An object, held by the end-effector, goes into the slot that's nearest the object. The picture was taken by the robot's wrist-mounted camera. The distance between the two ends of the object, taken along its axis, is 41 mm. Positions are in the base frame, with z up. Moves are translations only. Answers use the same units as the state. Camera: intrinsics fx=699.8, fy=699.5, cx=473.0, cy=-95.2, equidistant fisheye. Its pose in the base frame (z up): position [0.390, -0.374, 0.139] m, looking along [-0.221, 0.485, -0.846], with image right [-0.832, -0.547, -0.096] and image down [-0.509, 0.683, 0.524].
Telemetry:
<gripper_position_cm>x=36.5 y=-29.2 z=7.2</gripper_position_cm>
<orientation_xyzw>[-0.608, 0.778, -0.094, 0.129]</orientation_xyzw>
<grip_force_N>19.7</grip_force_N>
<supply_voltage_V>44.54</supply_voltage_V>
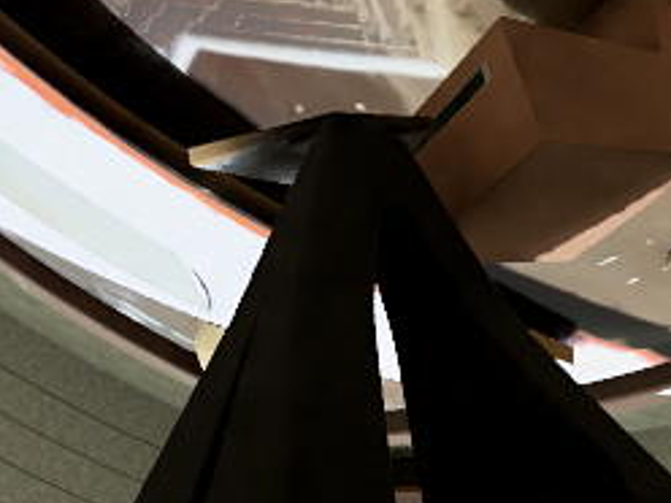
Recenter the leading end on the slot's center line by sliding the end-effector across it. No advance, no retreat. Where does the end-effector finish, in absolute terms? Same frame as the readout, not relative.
x=36.6 y=-29.8 z=6.9
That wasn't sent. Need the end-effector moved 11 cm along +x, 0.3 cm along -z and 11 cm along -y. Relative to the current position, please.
x=11.0 y=-11.0 z=-0.3
